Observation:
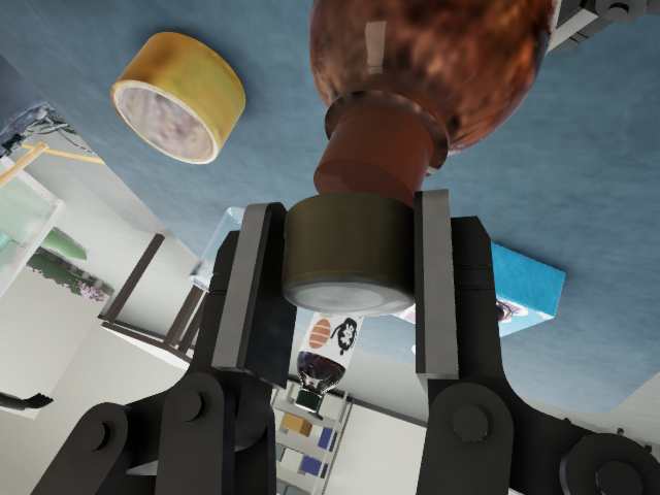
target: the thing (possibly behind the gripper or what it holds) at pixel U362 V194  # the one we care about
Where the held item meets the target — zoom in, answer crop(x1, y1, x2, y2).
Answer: crop(250, 90, 470, 310)
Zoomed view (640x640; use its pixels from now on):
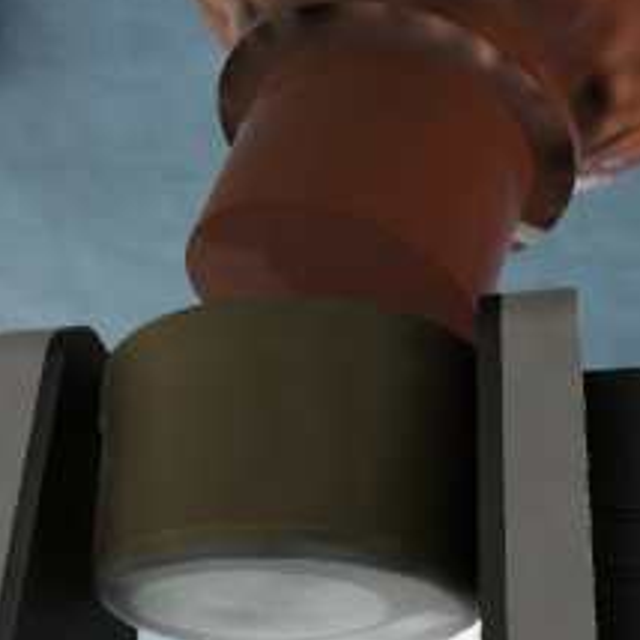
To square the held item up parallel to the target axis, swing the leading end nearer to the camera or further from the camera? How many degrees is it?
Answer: further, 1°
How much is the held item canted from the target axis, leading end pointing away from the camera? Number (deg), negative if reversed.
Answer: -1
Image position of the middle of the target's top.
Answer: [328, 304]
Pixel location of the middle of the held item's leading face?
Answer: [299, 391]
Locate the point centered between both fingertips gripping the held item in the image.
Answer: [294, 440]
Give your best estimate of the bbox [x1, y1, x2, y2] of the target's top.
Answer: [185, 199, 479, 392]
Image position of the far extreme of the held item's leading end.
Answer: [269, 464]
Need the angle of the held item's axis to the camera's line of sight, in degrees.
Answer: 64°
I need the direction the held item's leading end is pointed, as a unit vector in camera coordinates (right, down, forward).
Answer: [0.06, -0.92, 0.39]
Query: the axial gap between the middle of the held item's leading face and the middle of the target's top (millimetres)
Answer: 8.5 mm
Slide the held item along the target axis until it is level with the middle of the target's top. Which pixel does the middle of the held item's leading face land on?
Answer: [332, 305]
